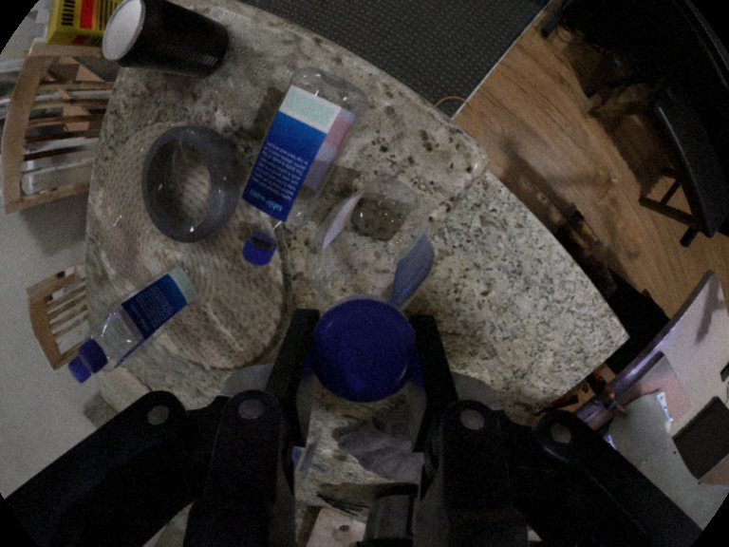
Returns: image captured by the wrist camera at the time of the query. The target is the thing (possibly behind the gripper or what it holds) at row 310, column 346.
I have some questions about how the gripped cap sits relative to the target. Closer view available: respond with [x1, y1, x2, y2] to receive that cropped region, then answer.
[260, 250, 460, 450]
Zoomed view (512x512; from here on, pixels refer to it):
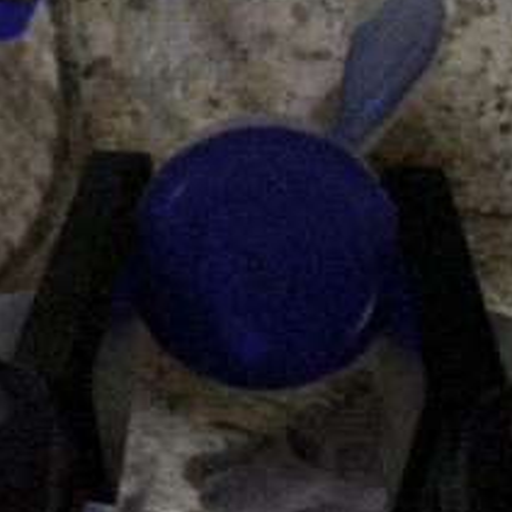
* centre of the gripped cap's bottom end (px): (265, 230)
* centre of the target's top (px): (220, 156)
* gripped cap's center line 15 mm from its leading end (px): (264, 261)
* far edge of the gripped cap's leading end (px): (226, 335)
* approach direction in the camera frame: [0.18, -0.41, 0.90]
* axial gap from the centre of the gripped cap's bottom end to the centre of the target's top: 1.54 cm
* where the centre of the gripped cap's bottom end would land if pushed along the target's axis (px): (284, 167)

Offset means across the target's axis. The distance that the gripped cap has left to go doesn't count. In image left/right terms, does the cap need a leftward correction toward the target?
Yes

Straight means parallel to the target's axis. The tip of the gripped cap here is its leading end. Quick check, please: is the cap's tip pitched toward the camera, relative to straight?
No

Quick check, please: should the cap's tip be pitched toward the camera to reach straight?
Yes

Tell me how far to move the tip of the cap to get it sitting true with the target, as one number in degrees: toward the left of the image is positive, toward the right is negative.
-2°

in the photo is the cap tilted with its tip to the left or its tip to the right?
left
